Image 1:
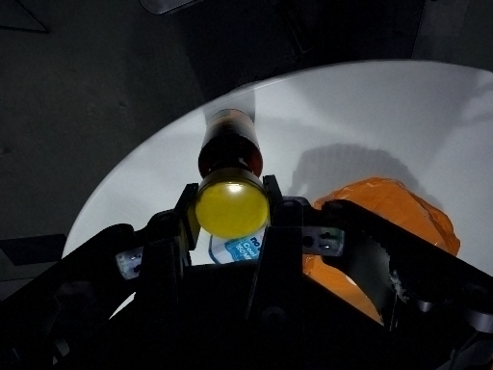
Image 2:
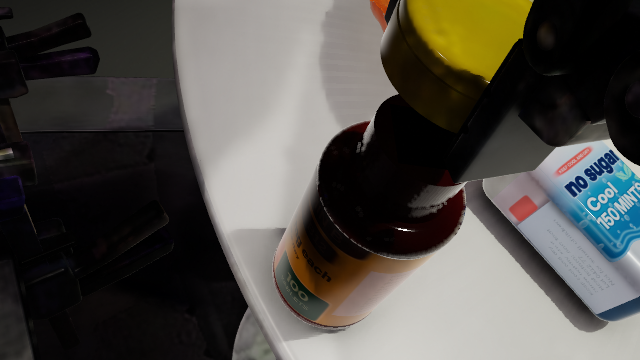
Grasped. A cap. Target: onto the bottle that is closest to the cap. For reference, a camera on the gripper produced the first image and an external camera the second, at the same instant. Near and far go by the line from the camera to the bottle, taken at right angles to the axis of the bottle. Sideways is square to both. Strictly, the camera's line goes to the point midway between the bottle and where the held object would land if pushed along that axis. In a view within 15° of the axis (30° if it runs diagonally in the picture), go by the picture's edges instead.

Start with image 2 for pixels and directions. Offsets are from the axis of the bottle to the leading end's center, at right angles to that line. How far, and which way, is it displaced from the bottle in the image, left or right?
3.7 mm left
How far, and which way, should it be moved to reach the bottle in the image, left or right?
3.7 mm right
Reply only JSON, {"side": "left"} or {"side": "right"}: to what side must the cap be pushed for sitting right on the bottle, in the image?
{"side": "right"}
